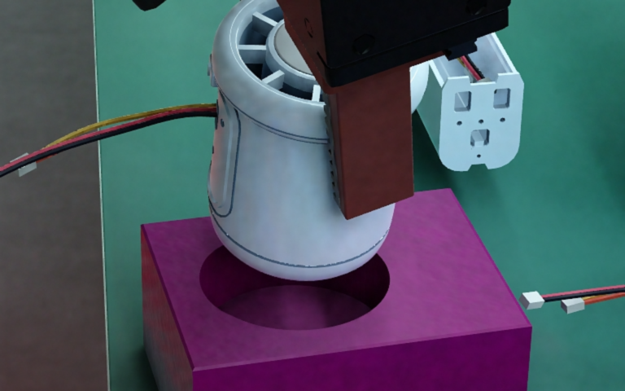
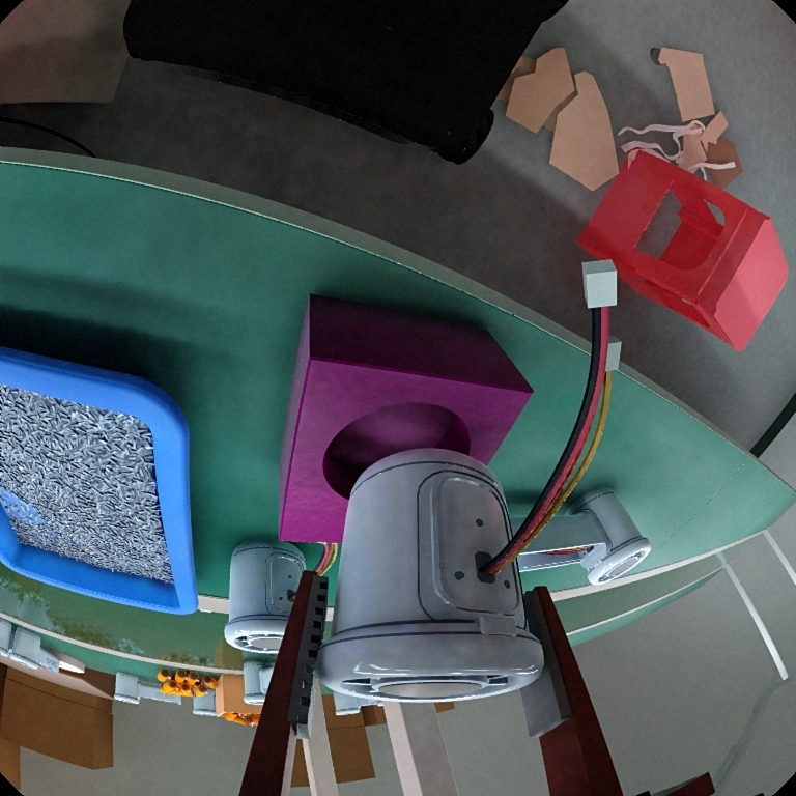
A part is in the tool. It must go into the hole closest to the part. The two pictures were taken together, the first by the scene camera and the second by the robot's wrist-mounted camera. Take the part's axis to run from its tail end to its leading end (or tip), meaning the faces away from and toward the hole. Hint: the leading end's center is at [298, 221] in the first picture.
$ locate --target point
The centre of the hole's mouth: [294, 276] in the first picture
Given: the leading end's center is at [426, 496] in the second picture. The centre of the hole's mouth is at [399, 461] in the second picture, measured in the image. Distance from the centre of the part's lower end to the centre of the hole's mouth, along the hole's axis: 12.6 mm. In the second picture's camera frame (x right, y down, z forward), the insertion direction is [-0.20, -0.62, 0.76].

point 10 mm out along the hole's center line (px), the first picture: [295, 246]
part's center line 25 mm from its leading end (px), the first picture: [307, 155]
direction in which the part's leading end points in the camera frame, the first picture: [-0.10, 0.72, 0.68]
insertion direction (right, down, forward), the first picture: [-0.02, 0.86, 0.52]
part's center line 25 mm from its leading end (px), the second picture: [428, 561]
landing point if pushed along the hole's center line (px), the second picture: [417, 468]
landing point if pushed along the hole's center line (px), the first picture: [297, 260]
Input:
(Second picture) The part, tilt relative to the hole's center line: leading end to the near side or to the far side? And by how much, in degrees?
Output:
5° to the far side
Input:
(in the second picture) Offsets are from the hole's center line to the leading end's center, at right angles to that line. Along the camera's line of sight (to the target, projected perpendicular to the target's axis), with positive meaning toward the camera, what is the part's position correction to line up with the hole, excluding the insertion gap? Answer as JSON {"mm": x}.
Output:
{"mm": 6.4}
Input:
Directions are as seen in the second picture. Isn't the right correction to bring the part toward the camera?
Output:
Yes
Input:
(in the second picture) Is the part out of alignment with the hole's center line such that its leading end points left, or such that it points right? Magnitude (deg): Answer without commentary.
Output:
12° right
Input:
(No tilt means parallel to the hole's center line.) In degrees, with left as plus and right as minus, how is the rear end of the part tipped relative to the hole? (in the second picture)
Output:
+12°
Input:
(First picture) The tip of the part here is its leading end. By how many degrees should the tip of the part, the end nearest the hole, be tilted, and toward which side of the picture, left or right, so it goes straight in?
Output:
5° to the right
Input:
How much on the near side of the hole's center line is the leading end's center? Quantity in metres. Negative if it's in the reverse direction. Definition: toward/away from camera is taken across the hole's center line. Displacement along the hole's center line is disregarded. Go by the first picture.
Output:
-0.0085
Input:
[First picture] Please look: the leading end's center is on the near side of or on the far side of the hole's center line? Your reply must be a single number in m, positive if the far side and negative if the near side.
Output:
0.0085
